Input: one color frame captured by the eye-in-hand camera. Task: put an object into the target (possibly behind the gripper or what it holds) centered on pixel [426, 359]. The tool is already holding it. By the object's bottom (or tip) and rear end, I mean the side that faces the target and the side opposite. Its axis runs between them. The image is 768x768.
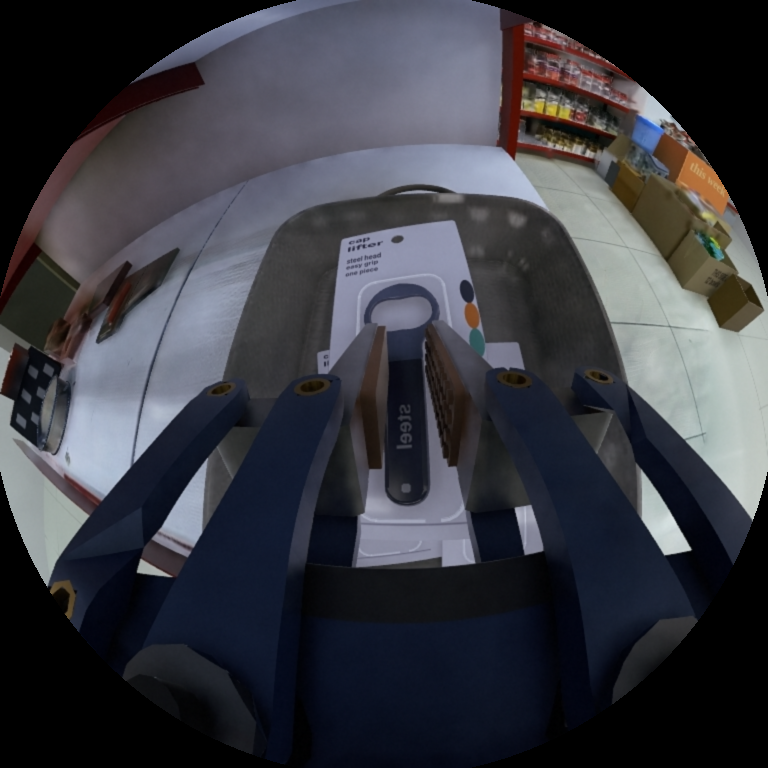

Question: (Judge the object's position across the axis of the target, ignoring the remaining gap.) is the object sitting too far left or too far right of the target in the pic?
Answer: too far left
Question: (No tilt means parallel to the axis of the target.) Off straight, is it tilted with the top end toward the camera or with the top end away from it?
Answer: Top toward
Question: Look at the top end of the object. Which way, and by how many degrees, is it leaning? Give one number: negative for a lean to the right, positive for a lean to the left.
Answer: +6°
